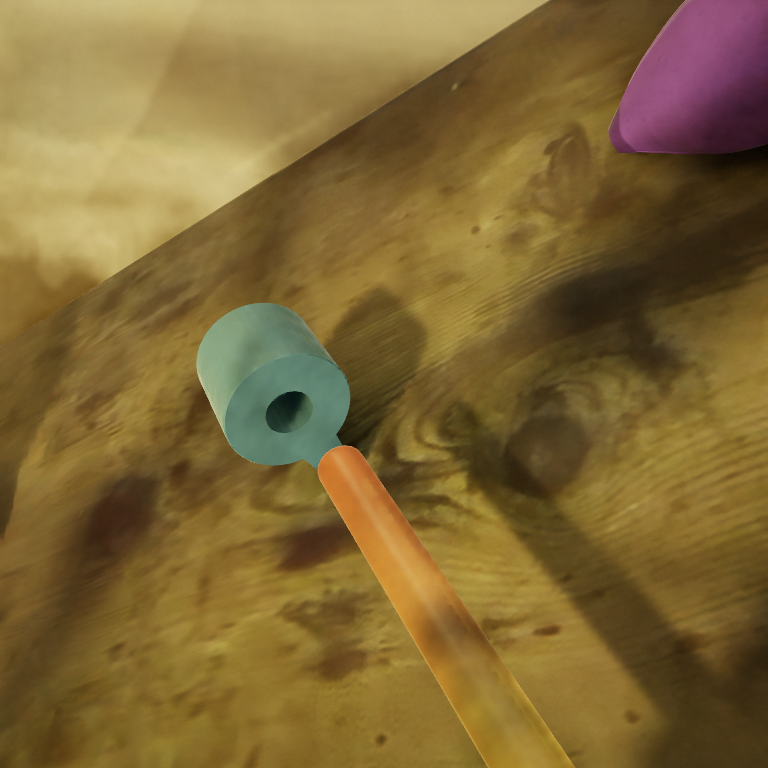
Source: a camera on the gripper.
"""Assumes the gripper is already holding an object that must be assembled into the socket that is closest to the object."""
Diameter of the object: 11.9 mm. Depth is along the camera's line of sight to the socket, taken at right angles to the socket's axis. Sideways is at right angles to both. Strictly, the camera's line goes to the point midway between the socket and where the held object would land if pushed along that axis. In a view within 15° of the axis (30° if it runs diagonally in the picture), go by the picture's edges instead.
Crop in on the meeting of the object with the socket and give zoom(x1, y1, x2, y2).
zoom(220, 270, 520, 570)
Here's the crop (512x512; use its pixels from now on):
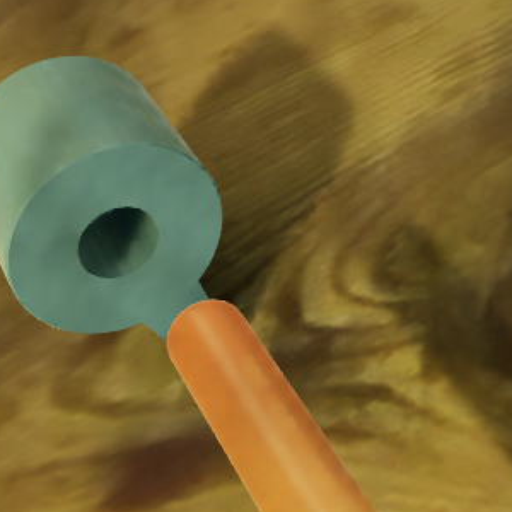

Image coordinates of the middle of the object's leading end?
(199, 325)

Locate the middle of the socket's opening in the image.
(118, 243)

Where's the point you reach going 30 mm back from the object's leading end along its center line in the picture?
(288, 465)

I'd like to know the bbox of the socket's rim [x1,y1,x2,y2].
[77, 207, 158, 278]

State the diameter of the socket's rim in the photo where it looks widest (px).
86 px

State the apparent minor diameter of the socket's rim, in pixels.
65 px

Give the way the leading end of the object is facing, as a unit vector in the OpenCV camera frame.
[-0.42, -0.52, 0.74]

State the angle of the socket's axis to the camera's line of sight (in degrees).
39°

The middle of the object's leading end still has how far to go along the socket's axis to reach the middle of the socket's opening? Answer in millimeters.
32 mm

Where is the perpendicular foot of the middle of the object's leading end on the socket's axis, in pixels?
(189, 362)

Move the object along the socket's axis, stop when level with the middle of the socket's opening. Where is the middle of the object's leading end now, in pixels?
(126, 208)

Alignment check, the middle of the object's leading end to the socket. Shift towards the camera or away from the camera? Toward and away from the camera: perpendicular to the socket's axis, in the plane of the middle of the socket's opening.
away
